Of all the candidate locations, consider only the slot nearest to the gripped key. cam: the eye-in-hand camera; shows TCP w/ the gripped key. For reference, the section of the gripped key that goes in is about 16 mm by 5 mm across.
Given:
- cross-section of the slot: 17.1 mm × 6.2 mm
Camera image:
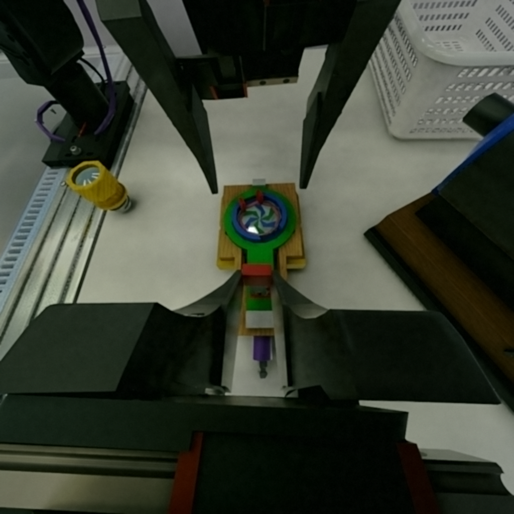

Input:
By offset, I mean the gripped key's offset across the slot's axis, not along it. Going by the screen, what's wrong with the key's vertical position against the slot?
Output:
It's low

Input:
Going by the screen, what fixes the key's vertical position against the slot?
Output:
Bring it higher

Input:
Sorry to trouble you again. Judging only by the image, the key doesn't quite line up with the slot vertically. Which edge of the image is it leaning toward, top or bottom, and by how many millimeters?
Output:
Bottom, 2.2 mm

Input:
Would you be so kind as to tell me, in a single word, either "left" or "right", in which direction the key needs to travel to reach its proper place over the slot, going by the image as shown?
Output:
right

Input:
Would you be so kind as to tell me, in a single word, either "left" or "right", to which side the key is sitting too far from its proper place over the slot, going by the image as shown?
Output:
left

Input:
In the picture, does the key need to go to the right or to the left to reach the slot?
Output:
It needs to go to the right.

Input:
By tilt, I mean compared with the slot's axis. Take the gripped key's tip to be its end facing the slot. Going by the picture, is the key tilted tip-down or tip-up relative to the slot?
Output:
tip-down

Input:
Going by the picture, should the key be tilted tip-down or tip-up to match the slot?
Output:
tip-up

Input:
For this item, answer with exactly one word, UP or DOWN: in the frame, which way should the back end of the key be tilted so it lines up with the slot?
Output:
DOWN
